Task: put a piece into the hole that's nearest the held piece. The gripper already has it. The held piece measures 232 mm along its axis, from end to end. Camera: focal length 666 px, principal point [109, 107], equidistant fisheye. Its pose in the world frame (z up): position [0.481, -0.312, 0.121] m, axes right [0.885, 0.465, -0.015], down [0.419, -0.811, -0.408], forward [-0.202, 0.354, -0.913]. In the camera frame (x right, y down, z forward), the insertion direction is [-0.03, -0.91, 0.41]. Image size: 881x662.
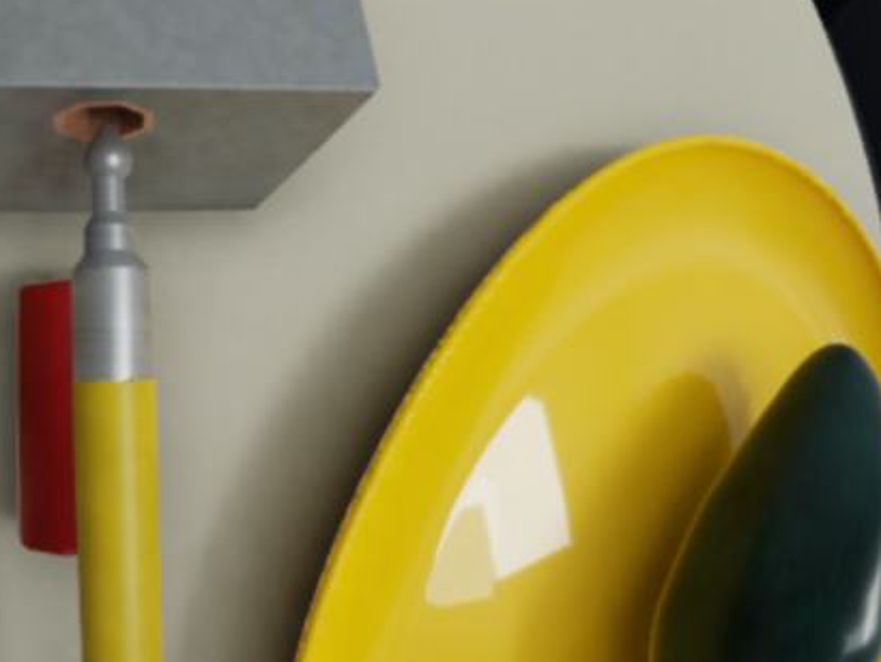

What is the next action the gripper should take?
Swing the piece's rear end 3.0° toward the viewer, pivoting on its leading end. Then guide it straight in.
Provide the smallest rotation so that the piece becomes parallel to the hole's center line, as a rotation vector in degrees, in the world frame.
[-3, -1, 0]
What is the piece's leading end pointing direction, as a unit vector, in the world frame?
[-0.49, 0.87, 0.05]
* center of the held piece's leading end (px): [106, 125]
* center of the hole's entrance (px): [103, 122]
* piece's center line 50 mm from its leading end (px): [118, 546]
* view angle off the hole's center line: 67.2°
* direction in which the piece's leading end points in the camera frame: [-0.03, -0.93, 0.36]
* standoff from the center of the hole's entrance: 1 mm
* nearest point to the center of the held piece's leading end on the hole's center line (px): [103, 127]
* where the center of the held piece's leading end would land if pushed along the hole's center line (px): [106, 121]
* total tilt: 3.0°
